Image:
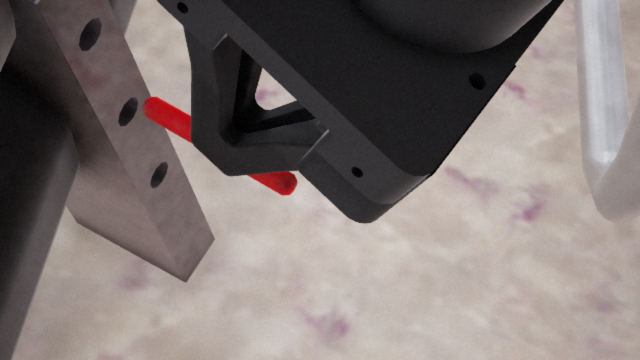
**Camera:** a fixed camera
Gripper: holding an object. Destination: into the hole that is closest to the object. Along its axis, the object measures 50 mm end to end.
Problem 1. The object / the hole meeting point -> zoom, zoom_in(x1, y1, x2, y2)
zoom_in(80, 0, 220, 140)
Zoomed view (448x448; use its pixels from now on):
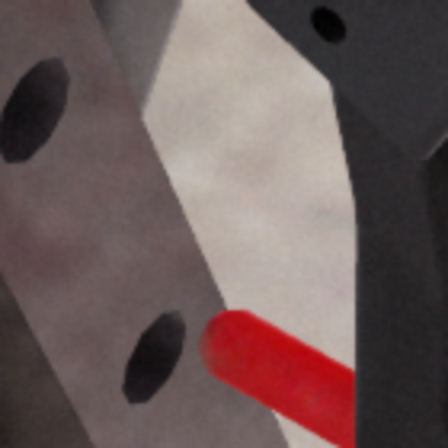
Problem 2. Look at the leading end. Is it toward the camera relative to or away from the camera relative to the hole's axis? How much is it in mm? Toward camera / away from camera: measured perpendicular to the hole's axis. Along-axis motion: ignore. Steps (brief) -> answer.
Leading end at (211, 332), hole at (154, 357)
Gap along the axis ≈ 7.9 mm
Pushed straight in, it lands at (135, 293)
Its miss has a component of 45.9 px toward the camera
Scale that way ≈ 5.16 px/mm
Offset = 45.9 / 5.16 = 8.9 mm
So: toward, 8.9 mm
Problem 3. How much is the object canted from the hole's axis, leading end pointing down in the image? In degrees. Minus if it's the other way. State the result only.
-2
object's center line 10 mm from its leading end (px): (303, 384)
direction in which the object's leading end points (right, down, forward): [-0.82, -0.46, 0.35]
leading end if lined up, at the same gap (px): (228, 395)
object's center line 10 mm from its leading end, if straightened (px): (308, 381)
